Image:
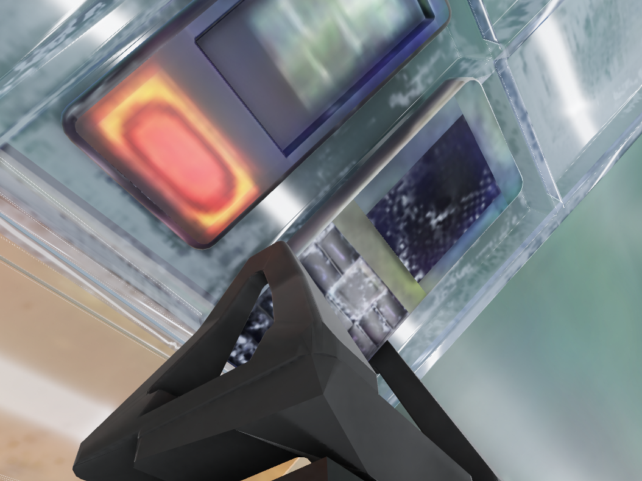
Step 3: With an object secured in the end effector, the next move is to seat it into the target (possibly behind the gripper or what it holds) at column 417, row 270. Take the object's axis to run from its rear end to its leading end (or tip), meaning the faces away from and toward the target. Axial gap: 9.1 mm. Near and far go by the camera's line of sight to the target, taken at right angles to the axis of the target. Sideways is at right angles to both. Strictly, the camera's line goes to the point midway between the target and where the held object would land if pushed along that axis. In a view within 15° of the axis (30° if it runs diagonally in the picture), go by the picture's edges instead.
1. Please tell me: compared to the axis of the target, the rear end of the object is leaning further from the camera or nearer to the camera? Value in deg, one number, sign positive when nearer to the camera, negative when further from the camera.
-1.6
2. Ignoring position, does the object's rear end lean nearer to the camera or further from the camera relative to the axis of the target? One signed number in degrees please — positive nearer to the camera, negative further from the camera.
-1.6
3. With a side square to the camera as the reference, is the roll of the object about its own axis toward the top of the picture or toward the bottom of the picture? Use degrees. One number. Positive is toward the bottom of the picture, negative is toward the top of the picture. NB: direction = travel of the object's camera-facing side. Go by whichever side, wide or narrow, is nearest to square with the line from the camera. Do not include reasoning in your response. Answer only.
-18.5
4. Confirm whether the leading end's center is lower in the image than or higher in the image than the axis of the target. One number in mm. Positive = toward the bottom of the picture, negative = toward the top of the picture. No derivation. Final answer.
-0.3
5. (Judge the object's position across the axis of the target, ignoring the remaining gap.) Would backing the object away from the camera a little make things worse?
No
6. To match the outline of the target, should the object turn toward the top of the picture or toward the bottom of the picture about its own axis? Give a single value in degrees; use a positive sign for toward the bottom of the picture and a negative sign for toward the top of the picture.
-0.6
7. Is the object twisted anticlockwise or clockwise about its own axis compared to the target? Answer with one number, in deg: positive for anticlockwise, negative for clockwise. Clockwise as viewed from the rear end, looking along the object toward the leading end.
0.6
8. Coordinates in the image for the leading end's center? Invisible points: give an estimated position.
(371, 244)
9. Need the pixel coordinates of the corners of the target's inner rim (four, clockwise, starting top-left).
(497, 68), (557, 214), (347, 445), (217, 350)
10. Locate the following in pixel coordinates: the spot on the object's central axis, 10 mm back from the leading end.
(385, 252)
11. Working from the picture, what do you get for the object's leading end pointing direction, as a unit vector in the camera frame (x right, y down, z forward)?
[-0.56, -0.36, 0.75]
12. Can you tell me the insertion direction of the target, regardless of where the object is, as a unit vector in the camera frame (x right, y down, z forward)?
[-0.54, -0.35, 0.77]
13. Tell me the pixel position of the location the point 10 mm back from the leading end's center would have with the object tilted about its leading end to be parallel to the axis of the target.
(385, 252)
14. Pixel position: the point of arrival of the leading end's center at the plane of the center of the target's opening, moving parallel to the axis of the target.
(359, 237)
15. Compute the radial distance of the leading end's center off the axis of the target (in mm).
34.5
